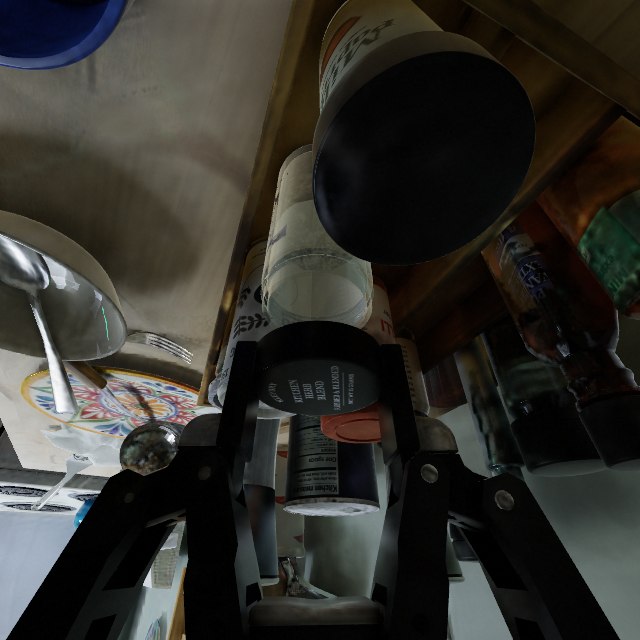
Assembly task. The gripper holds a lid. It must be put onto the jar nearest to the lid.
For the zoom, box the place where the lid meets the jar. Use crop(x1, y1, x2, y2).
crop(210, 240, 390, 420)
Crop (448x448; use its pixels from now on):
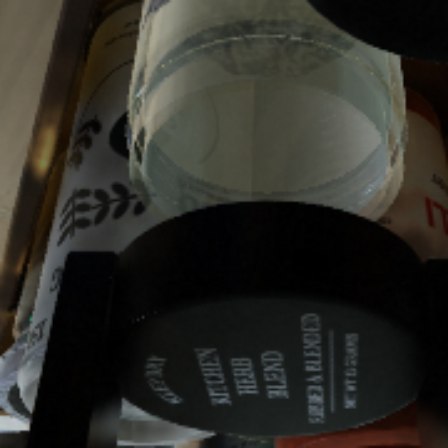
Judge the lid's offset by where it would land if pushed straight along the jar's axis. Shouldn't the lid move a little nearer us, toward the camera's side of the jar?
Yes
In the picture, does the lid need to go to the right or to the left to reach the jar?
It needs to go to the left.
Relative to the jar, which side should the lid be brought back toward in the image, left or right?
Left
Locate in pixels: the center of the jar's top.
(266, 178)
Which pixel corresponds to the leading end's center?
(269, 294)
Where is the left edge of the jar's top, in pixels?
(129, 177)
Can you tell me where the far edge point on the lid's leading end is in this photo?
(268, 363)
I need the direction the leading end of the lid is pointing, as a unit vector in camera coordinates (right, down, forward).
[0.00, -0.79, 0.61]
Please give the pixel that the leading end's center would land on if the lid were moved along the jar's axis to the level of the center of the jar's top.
(270, 211)
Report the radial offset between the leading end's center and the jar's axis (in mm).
9 mm
